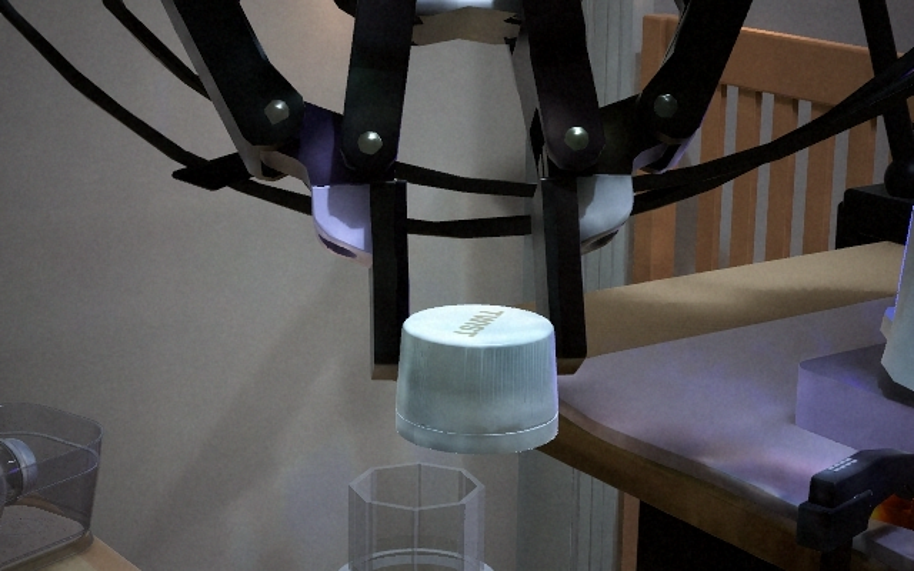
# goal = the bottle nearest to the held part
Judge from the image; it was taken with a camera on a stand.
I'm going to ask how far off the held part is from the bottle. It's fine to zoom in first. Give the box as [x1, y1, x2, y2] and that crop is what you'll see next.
[210, 101, 680, 571]
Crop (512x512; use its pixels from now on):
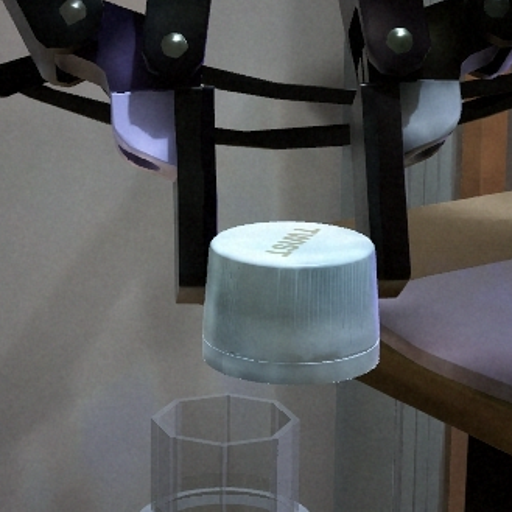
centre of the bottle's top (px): (226, 418)
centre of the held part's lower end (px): (290, 355)
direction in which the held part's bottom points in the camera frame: [-0.02, 0.97, 0.26]
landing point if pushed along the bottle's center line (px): (289, 406)
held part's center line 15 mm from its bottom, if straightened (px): (292, 276)
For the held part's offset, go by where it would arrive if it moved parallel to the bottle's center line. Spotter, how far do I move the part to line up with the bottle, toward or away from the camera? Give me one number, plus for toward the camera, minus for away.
+6.5 mm
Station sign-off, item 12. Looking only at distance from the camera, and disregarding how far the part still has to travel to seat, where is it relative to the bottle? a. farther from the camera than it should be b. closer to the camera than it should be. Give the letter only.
a
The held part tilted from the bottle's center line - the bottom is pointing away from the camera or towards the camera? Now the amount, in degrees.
0°
